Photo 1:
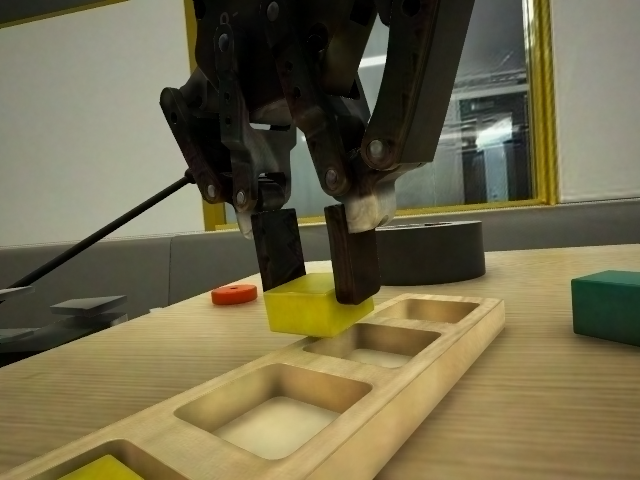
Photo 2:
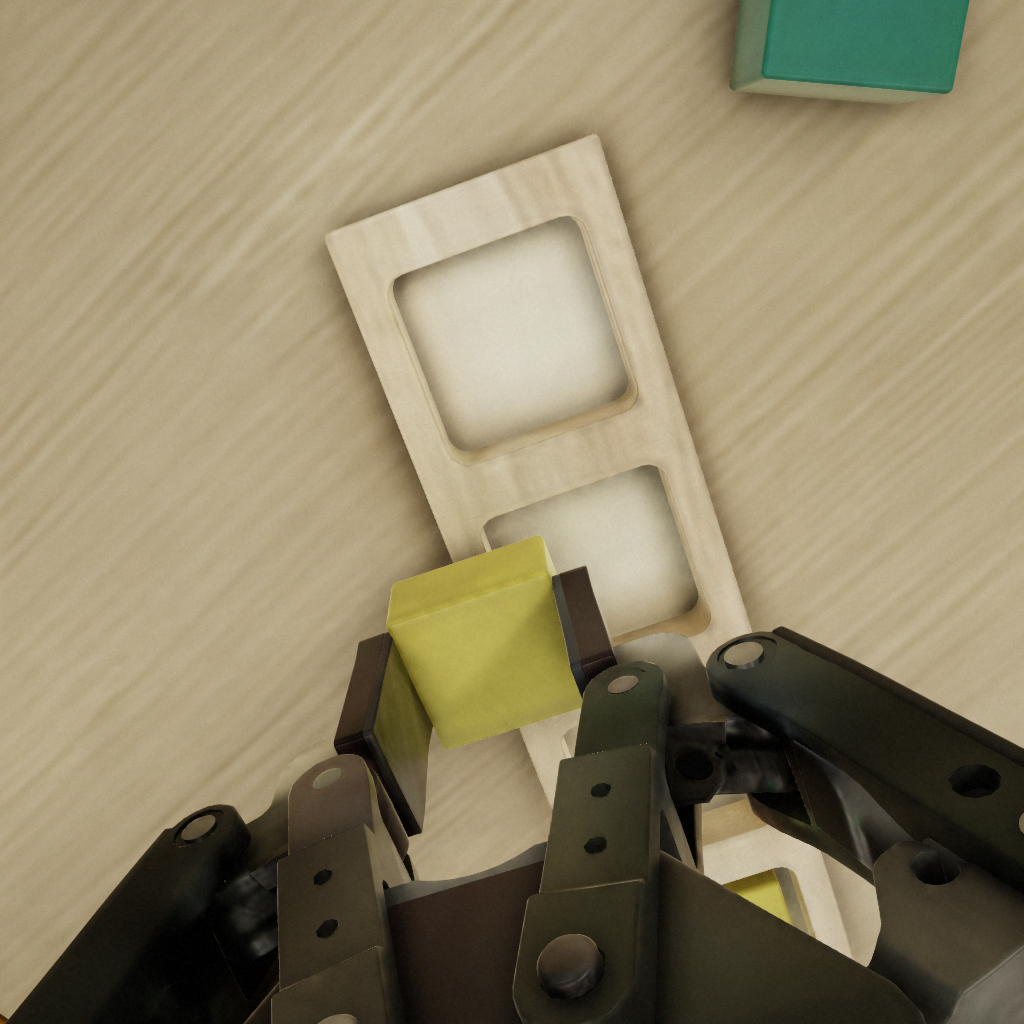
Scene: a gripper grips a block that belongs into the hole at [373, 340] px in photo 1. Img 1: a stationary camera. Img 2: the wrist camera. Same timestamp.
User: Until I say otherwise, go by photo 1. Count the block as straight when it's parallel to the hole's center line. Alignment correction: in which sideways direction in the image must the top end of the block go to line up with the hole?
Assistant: Right

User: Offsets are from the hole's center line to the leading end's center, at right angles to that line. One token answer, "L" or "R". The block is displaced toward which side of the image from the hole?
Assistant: L

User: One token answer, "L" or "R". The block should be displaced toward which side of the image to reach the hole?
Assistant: R

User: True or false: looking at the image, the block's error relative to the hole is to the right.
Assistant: False

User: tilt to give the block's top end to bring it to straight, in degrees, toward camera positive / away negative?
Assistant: -4°

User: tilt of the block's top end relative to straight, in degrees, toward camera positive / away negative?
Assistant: +4°

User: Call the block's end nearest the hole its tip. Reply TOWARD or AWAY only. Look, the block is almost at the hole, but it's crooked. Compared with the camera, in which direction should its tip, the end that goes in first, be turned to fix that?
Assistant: TOWARD

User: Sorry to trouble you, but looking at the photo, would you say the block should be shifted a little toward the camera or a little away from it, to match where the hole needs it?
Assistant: toward

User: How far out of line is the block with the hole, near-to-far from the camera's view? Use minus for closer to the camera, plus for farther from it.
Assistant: +13.8 mm
